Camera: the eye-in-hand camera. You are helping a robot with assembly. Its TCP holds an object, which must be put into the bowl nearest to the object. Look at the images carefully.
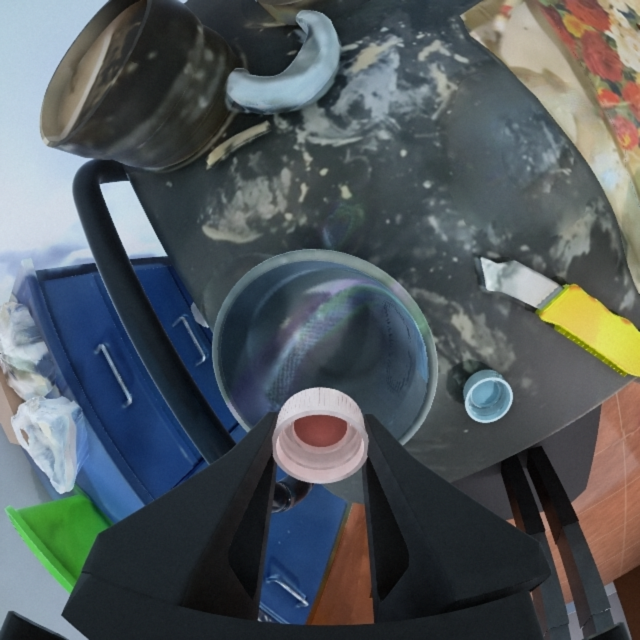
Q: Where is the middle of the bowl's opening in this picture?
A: [312, 374]
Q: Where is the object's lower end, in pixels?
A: [320, 422]
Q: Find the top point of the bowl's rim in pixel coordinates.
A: [312, 258]
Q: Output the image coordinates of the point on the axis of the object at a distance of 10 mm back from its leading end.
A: [320, 438]
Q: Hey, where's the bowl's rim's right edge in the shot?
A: [428, 385]
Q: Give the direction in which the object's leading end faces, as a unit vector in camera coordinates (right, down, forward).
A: [0.01, -0.28, 0.96]
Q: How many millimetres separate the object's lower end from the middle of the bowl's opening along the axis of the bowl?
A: 31.2 mm
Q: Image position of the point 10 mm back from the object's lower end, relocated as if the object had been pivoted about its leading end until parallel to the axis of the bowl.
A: [312, 436]
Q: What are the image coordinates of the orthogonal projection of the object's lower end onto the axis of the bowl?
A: [287, 405]
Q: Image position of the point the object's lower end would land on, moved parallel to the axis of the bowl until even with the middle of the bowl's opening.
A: [339, 387]
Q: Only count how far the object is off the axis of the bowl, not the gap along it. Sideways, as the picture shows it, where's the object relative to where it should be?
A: Too far right
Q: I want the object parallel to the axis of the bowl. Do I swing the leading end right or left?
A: Right
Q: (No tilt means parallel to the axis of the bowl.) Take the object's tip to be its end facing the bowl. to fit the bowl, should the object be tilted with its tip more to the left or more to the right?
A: right
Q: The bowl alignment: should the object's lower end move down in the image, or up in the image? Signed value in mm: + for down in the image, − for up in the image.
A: -4.8
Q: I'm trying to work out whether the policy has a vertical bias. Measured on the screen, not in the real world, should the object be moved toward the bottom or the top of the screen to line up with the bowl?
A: Top
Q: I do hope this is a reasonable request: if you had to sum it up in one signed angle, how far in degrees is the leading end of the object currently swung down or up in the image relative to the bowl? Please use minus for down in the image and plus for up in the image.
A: +4°
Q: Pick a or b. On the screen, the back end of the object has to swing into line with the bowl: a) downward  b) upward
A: b
